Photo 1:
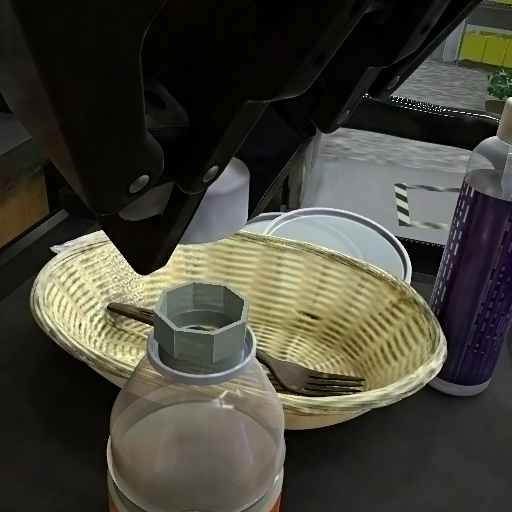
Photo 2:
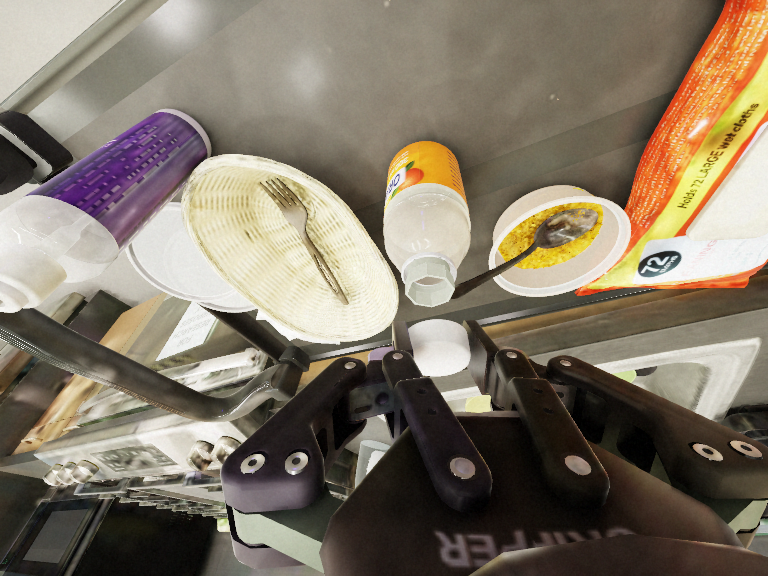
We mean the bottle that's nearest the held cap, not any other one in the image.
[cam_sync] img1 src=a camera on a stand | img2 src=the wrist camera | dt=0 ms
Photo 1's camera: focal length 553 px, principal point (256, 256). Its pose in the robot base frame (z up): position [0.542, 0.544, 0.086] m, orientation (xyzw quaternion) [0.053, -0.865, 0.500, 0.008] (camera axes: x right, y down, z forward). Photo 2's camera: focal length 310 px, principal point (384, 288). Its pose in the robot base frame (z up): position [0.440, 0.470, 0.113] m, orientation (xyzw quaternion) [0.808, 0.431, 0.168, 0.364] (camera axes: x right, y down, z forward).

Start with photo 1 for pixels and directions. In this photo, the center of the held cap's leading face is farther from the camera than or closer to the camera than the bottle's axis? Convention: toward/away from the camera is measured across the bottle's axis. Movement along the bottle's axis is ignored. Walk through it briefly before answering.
Photo 1: leading end at (185, 214), bottle at (202, 305)
Photo 2: leading end at (435, 338), bottle at (429, 292)
Let g be the gap along the axis, d the offset away from photo 1's camera, and s the offset to the right in photo 1
s ≈ -5.1 mm
In photo 1 it looks 24.6 mm out along the axis: 0.82 g + 0.58 d + 0.01 s = 24.6
In photo 2 it looks 0.9 mm across the axis (right is positive): -0.81 d - 0.58 s = 0.9
Solving: g = 28.3 mm, d = 2.5 mm
Final answer: farther
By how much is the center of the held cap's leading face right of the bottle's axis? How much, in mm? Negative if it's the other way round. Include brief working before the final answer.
Leading end at (185, 214), bottle at (202, 305)
Gap along the axis ≈ 28.4 mm
Pushed straight on, it lands at (185, 299)
Its miss has a component of 17.2 px left
Scale that way ≈ 3.39 px/mm
Offset = 17.2 / 3.39 = 5.1 mm
Final answer: -5.1
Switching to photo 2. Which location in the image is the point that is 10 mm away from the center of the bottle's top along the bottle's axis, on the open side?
(430, 305)
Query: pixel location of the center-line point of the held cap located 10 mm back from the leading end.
(436, 354)
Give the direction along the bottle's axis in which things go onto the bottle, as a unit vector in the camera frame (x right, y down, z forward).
[0.04, -0.73, 0.68]
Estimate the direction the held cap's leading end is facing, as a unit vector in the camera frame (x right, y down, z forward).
[0.04, -0.73, 0.68]
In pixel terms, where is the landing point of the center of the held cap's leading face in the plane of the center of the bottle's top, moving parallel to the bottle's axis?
(431, 298)
